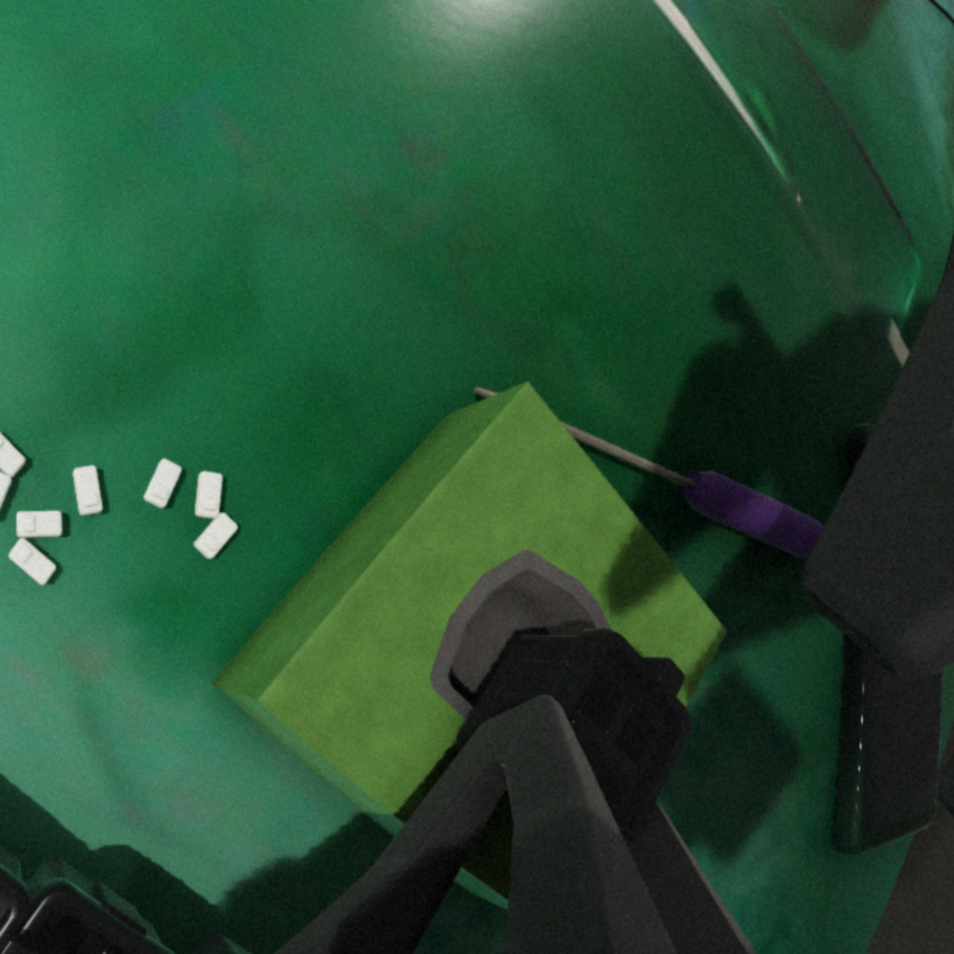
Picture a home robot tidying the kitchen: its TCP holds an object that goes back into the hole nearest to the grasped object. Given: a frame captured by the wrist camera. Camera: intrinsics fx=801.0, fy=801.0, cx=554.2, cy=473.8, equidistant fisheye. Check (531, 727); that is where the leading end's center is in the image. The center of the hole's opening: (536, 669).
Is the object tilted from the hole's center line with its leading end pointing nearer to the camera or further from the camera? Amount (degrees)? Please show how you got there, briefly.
Leading end at (531, 727)
20 mm back along its center line: (606, 737)
If it were straight, that would be at (600, 738)
The difference has a component of 5.8 px further from the camera
At about 4.38 px/mm, that's 5.8 / 4.38 = 1.3 mm
Its tail end leans asin(1.3 / 20) = 4° that way, so its leading end points nearer to the camera
Answer: 4 degrees nearer

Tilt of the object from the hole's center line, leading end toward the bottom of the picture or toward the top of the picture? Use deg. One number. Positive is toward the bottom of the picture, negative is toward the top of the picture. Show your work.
Leading end at (531, 727)
20 mm back along its center line: (606, 737)
If it were straight, that would be at (600, 738)
The difference has a component of 1.2 px toward the top of the picture
At about 5.78 px/mm, that's 1.2 / 5.78 = 0.2 mm
Its tail end leans asin(0.2 / 20) = 1° that way, so its leading end points toward the bottom of the picture
Answer: 1

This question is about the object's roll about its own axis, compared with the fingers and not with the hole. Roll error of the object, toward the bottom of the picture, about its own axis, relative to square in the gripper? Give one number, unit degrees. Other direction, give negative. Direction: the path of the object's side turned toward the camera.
2

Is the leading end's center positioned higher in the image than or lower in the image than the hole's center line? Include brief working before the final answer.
Leading end at (531, 727), hole at (536, 669)
Gap along the axis ≈ 1.8 mm
Pushed straight in, it lands at (525, 726)
Its miss has a component of 57.8 px toward the bottom of the picture
Scale that way ≈ 5.15 px/mm
Offset = 57.8 / 5.15 = 11.2 mm
Answer: lower

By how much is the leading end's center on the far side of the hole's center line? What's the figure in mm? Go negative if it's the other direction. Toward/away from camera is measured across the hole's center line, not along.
-0.8

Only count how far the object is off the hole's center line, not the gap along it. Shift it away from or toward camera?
Away
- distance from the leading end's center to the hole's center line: 11.2 mm
